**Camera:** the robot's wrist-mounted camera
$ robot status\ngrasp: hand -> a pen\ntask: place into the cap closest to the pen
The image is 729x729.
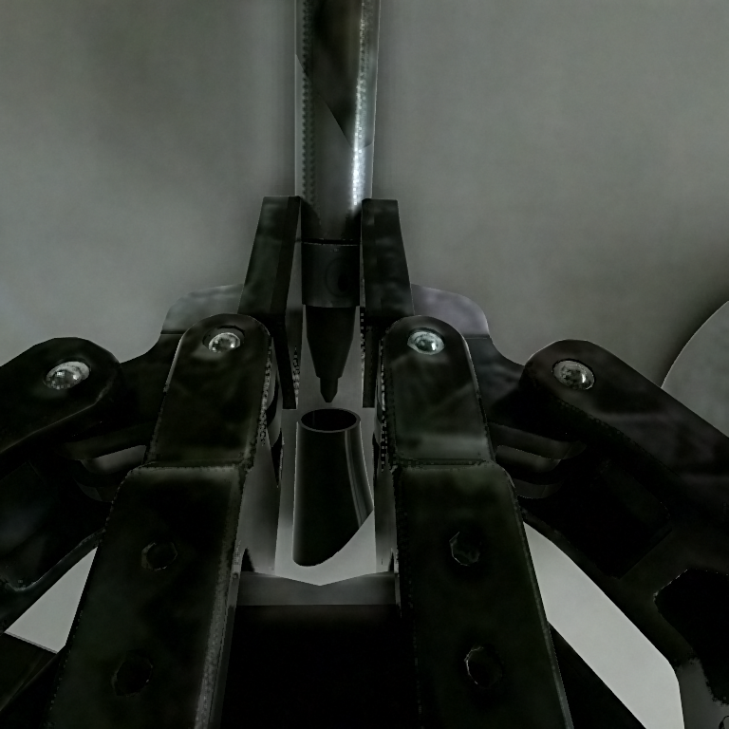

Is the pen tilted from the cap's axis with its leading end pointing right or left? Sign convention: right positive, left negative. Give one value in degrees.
-1
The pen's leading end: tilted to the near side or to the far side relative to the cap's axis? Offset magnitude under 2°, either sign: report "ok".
ok
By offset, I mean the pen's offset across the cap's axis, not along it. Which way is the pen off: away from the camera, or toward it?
toward
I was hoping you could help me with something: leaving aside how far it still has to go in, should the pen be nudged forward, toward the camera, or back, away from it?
back
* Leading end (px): (328, 402)
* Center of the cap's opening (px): (328, 419)
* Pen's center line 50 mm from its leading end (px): (334, 169)
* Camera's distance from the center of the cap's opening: 12.6 cm
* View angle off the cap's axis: 67°
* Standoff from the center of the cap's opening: 7.3 mm
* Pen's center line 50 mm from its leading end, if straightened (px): (329, 169)
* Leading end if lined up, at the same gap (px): (329, 391)
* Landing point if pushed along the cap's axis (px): (328, 432)
